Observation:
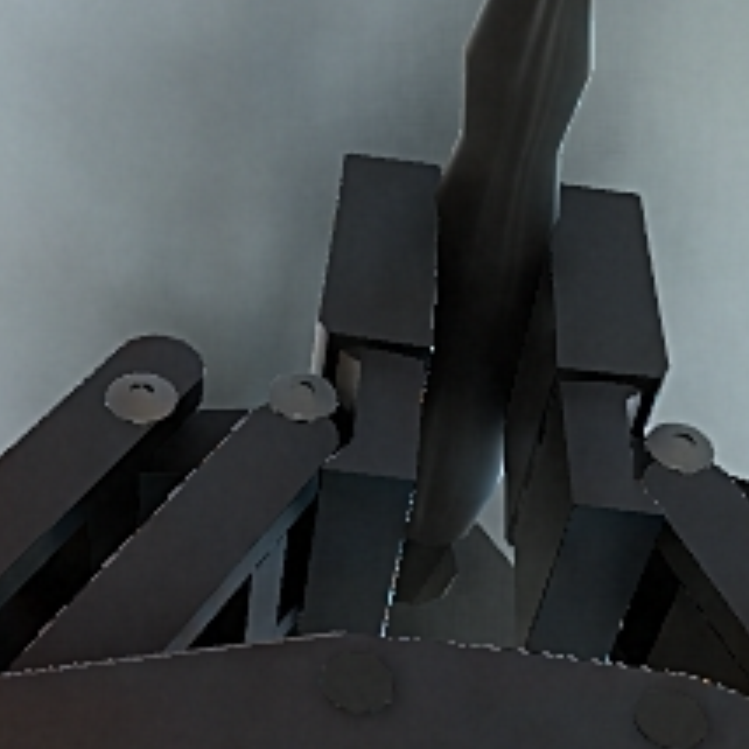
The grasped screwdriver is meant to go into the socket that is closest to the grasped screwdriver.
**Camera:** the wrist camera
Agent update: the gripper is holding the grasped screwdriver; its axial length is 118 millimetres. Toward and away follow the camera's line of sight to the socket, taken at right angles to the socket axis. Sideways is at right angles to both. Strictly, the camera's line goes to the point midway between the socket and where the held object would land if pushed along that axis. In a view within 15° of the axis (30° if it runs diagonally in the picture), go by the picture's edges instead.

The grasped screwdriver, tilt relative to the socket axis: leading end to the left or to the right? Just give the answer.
Right
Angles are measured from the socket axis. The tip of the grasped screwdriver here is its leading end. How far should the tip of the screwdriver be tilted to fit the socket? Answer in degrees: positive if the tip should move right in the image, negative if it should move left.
-14°
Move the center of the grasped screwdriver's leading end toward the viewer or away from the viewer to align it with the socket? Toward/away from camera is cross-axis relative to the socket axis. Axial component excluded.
Toward
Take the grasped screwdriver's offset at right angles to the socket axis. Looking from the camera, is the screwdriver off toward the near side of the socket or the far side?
Far side
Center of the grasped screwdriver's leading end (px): (427, 521)
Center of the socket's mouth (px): (390, 546)
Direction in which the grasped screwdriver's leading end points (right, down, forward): [-0.11, 0.70, 0.71]
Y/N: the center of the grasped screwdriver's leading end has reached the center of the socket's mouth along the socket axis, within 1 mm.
Yes
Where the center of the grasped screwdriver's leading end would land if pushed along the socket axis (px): (424, 526)
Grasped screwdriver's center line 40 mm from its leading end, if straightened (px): (656, 152)
